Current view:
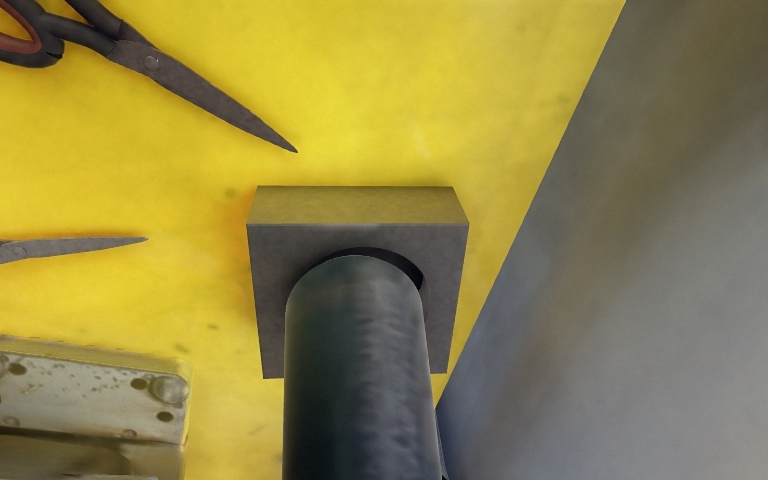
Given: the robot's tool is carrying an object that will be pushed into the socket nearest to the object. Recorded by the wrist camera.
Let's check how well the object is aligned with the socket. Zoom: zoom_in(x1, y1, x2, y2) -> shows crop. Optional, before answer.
zoom_in(120, 80, 520, 480)
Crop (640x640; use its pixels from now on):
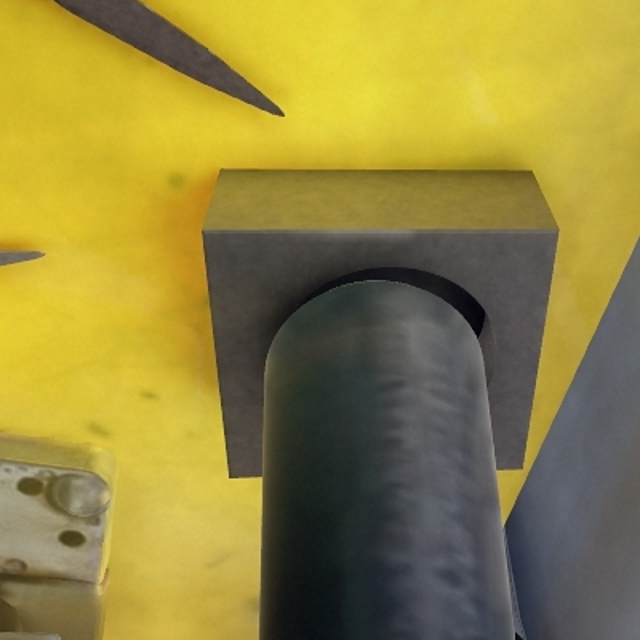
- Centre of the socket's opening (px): (388, 360)
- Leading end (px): (375, 369)
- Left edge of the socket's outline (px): (276, 368)
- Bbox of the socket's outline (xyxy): [276, 267, 496, 442]
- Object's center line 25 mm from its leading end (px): (377, 414)
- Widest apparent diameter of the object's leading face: 205 px
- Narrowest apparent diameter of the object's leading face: 172 px
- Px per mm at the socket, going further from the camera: 2.3
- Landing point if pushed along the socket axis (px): (374, 360)
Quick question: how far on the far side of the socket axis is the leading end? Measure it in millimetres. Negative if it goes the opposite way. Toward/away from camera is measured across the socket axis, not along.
-0.5
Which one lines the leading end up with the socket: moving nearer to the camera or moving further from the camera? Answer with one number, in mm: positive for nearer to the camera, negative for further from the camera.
-0.5
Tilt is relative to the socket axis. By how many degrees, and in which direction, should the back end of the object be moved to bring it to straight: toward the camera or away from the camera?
5°, away from the camera
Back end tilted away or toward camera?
toward
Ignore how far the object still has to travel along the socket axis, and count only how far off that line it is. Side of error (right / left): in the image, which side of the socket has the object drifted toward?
Left
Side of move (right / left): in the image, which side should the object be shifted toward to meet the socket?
Right
